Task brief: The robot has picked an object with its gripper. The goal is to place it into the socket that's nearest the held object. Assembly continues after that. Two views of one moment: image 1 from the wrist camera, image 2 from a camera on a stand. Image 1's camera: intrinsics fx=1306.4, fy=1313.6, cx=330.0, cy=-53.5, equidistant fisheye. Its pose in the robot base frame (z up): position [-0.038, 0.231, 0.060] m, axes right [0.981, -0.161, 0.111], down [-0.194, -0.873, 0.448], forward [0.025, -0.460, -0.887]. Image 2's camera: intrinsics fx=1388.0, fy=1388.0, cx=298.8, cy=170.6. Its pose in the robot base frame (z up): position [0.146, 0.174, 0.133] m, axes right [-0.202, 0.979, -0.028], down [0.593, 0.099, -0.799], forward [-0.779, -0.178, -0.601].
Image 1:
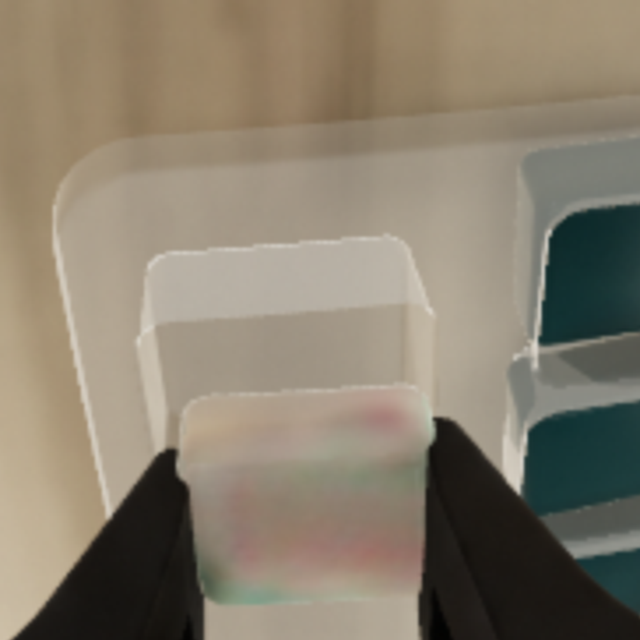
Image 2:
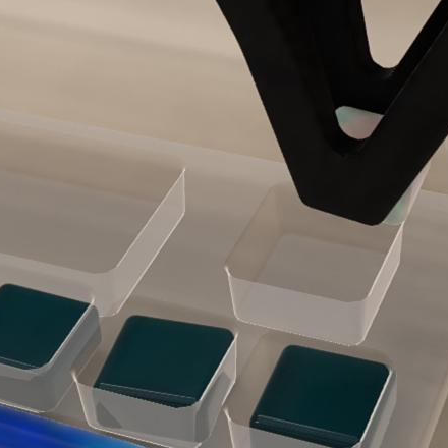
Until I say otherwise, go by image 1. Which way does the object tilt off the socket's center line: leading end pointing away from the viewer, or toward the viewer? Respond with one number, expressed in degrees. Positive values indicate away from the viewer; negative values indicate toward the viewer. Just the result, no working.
6
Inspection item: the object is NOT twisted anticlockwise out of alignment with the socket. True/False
False
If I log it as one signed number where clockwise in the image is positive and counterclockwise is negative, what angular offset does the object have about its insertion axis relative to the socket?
-2°
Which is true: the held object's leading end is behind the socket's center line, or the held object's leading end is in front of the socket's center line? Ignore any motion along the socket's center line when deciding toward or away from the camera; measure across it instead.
In front
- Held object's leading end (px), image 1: [311, 460]
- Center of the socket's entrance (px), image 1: [291, 413]
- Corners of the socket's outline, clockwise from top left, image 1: [132, 326], [439, 302], [430, 483], [161, 506]
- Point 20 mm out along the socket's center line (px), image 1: [312, 570]
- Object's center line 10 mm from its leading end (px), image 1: [313, 541]
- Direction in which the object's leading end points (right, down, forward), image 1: [-0.03, -0.35, 0.93]
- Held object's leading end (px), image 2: [365, 187]
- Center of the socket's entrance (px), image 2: [317, 238]
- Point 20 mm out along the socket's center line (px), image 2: [315, 151]
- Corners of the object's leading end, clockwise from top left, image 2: [332, 145], [429, 170], [401, 233], [297, 205]
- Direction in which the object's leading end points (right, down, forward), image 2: [-0.10, 0.82, 0.57]
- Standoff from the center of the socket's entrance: 14.8 mm
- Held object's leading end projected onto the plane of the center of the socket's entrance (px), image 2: [365, 251]
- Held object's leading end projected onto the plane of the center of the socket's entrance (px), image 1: [295, 345]
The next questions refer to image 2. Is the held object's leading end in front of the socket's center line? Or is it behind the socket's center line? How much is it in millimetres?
In front, 3.8 mm
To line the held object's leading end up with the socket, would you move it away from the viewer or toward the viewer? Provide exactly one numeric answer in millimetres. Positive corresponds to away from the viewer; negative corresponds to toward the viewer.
3.8
